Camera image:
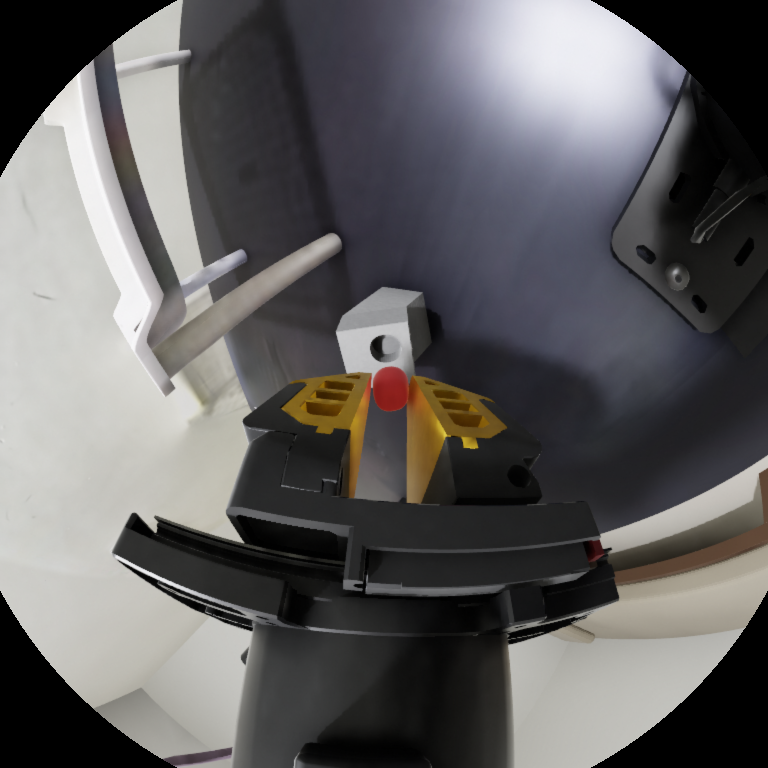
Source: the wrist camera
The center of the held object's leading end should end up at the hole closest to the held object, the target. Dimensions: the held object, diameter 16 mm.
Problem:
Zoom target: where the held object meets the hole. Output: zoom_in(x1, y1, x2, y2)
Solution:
zoom_in(320, 310, 460, 450)
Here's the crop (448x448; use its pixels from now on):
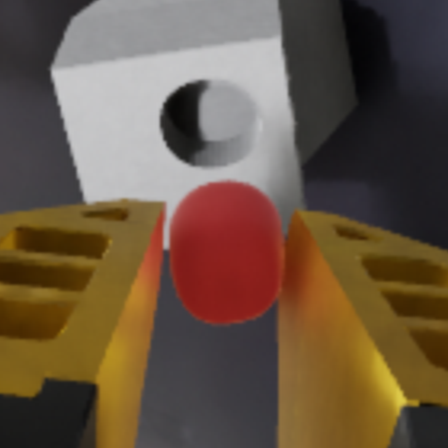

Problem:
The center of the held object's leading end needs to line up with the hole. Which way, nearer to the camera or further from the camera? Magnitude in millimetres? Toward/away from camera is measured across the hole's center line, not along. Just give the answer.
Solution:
0.4 mm further

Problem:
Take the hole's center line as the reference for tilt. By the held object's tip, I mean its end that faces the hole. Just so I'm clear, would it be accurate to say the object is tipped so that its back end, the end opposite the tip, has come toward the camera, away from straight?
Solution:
Yes

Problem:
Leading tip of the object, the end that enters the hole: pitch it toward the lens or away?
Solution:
Toward the lens

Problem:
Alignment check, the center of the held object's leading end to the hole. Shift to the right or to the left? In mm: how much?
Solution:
3.0 mm left

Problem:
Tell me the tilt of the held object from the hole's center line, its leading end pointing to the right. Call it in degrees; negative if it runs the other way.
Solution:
-0.7

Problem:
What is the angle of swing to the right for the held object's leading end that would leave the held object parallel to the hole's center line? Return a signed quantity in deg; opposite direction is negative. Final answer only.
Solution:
0.7

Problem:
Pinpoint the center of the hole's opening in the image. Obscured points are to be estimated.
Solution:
[210, 124]

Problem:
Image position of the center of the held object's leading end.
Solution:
[225, 231]

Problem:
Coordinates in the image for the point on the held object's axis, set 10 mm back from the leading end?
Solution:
[226, 261]

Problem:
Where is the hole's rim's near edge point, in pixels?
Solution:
[211, 77]

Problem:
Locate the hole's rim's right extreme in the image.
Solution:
[262, 126]

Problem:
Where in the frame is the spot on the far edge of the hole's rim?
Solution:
[209, 169]

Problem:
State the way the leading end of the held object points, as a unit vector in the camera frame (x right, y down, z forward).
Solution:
[0.01, -0.39, 0.92]

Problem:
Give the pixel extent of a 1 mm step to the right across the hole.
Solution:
5.8

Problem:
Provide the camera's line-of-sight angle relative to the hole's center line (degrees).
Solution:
27.5

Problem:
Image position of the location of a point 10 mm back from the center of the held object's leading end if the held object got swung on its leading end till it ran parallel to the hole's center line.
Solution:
[225, 273]
